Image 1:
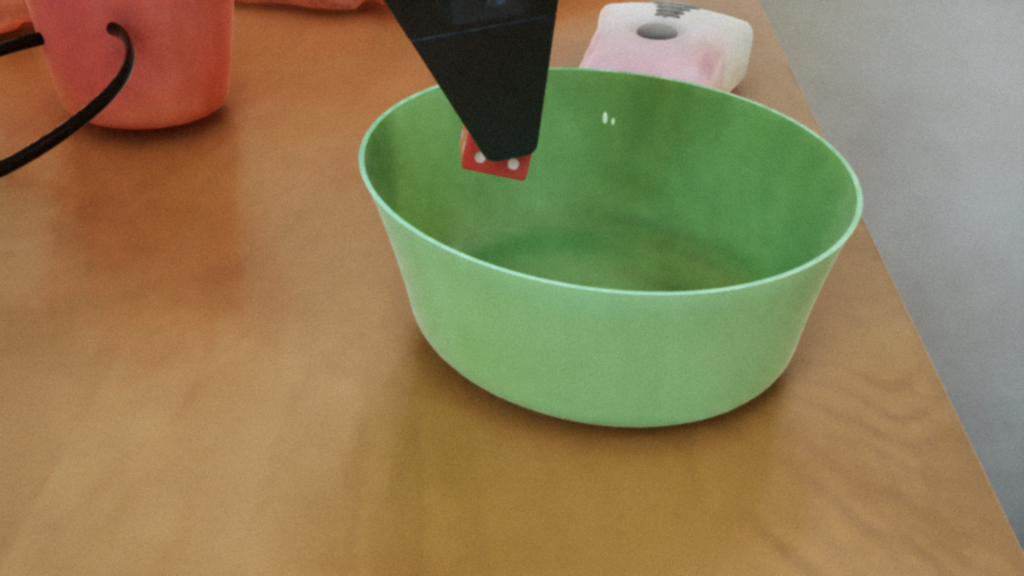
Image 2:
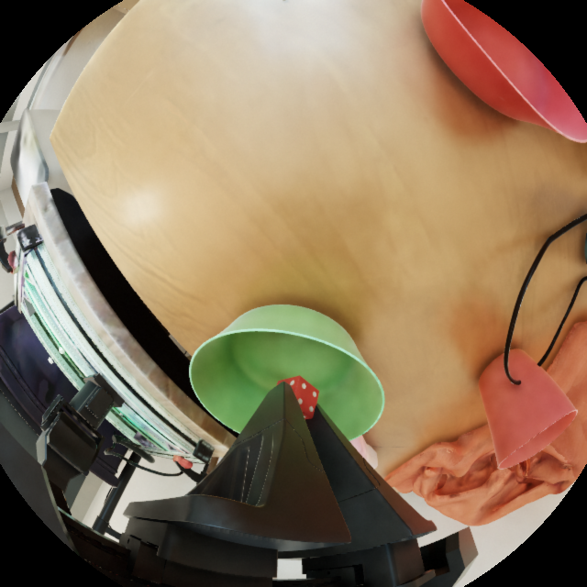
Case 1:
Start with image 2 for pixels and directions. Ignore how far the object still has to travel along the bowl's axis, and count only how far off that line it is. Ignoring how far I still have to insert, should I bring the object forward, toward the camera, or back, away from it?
I should bring it back.

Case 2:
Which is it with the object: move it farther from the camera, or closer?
Move it farther from the camera, 34.5 mm.

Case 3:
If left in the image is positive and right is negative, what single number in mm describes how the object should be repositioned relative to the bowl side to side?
+6.3 mm

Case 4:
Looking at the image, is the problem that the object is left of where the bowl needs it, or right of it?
It's right of it.

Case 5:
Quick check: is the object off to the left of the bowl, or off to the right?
It's off to the right.

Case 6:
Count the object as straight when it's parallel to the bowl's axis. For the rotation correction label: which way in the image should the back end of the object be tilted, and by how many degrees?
Right, 5°

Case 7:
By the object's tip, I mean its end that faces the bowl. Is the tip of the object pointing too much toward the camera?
Yes
